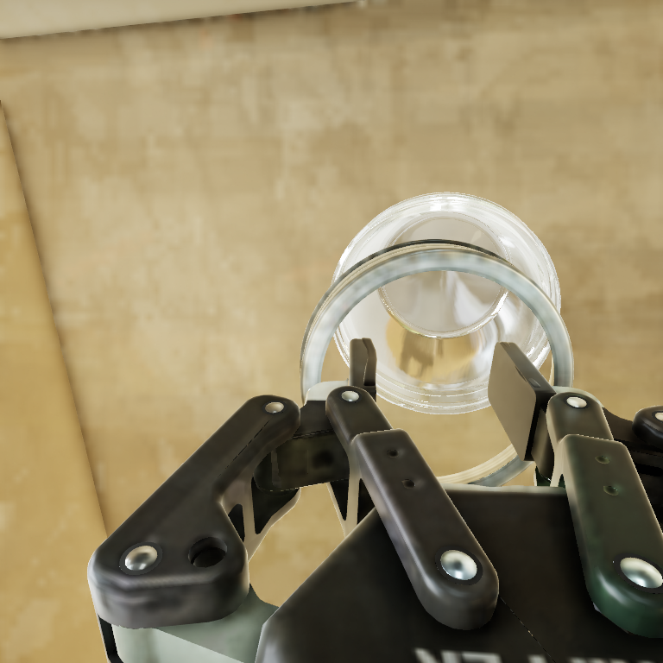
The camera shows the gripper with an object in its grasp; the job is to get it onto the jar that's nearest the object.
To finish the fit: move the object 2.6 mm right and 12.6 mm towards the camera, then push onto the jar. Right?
No. Swing the object's back end 11.6° left and 5.6° away from the camera, pivoting on its leading end. Then make that move, and slide it straight on.
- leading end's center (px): [427, 368]
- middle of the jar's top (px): [439, 316]
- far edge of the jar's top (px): [430, 415]
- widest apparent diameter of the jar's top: 231 px
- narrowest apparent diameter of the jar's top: 212 px
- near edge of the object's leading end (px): [435, 238]
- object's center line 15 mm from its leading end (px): [435, 384]
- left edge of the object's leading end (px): [299, 364]
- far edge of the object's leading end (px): [420, 481]
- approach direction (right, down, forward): [0.22, -0.35, 0.91]
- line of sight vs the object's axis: 21.9°
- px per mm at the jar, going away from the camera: 2.6
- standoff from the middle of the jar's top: 18.7 mm
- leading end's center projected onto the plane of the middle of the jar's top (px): [429, 347]
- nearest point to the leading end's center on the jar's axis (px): [438, 334]
